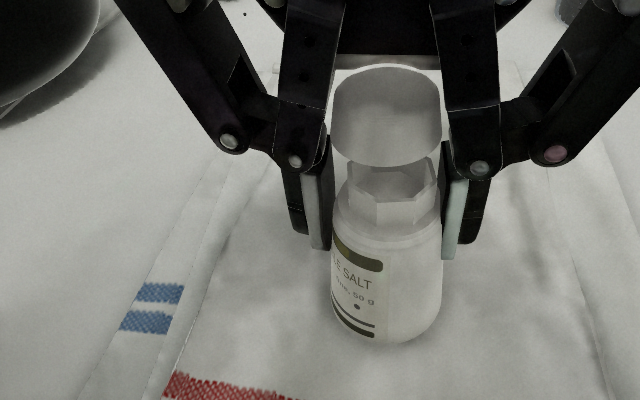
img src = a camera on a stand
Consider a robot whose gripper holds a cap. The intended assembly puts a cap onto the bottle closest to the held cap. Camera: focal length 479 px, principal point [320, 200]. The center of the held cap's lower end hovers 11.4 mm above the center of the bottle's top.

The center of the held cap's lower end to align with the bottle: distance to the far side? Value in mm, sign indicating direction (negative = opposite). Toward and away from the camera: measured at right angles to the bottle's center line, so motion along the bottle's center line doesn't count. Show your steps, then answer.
Lower end at [385, 130], bottle at [390, 171]
Gap along the axis ≈ 11.4 mm
Pushed straight on, it lands at [384, 160]
Its miss has a component of 11.0 px to the far side
Scale that way ≈ 2.1 px/mm
Offset = 11.0 / 2.1 = 5.2 mm
=> -5.2
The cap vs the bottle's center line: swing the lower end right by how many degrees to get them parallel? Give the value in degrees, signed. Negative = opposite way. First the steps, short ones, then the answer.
Lower end at [385, 130]
10 mm back along its center line: [386, 101]
If it were straight, that would be at [386, 101]
The difference has a component of 0.4 px left
At about 3.59 px/mm, that's 0.4 / 3.59 = 0.1 mm
Its top leans asin(0.1 / 10) = 1° that way, so its lower end points right
=> -1
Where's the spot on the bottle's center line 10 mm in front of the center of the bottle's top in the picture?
[392, 145]
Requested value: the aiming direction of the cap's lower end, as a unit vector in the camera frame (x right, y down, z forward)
[0.07, 0.73, 0.68]
